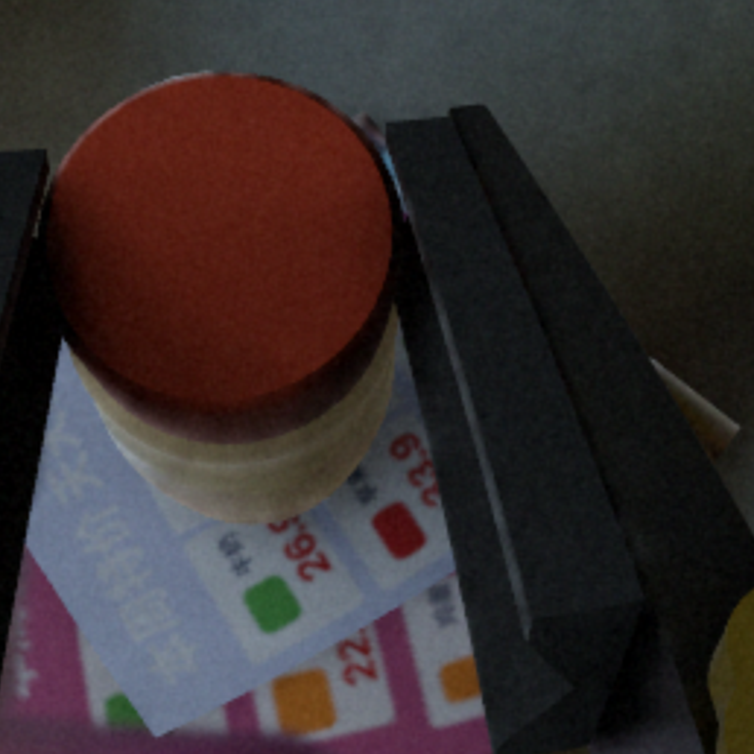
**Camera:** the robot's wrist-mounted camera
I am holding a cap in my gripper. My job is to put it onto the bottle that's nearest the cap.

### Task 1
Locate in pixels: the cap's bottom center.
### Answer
[229, 285]

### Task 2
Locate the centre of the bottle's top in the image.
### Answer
[206, 181]

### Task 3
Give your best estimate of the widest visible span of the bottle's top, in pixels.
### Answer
264

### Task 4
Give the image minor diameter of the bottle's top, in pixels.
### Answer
230

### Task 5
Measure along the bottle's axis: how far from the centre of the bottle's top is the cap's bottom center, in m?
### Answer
0.0056 m

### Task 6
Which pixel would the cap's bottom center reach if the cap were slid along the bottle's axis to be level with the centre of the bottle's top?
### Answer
[232, 301]

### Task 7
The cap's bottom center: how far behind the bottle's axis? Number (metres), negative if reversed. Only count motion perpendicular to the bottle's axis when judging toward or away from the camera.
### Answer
-0.0180

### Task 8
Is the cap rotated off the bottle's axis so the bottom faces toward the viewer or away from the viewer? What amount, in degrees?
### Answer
4.4 degrees away

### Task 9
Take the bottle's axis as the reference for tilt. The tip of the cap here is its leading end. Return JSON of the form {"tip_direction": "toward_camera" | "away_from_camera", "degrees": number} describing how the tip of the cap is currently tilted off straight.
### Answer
{"tip_direction": "away_from_camera", "degrees": 4.4}

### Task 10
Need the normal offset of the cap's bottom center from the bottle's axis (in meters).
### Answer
0.0180

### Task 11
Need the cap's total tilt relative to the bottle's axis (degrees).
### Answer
4.4
